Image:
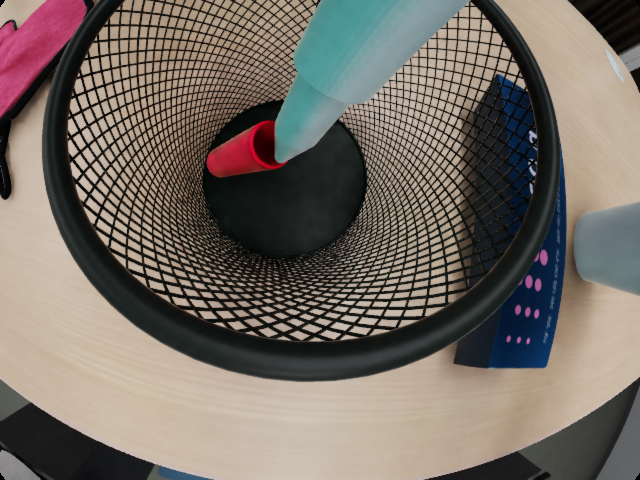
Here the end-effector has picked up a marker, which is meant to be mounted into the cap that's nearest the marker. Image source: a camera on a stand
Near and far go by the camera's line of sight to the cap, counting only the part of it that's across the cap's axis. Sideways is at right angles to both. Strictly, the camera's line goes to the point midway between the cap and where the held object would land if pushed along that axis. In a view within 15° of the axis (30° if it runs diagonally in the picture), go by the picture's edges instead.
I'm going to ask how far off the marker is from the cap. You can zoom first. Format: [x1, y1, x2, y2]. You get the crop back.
[190, 70, 400, 280]
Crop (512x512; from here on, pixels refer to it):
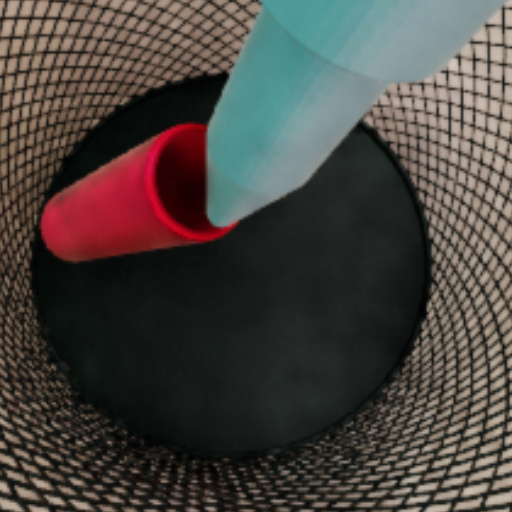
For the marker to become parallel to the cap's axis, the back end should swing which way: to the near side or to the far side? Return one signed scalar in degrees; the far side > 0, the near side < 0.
11.4
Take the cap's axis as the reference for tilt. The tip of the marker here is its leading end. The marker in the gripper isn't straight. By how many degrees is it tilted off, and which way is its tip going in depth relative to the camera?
11.4°, tip away from the camera
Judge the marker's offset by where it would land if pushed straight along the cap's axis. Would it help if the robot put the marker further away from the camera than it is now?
Yes
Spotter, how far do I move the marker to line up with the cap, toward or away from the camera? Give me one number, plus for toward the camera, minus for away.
-7.0 mm
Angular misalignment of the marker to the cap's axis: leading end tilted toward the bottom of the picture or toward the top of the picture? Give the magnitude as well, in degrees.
23.7° down
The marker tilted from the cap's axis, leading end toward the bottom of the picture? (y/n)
yes
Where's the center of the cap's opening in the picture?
[200, 181]
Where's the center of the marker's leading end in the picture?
[219, 216]
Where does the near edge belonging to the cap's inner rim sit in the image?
[157, 192]
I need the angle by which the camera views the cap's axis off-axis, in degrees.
35.3
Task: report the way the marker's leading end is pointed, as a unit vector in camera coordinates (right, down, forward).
[-0.39, 0.20, 0.90]
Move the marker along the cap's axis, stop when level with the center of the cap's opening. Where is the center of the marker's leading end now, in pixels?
[167, 229]
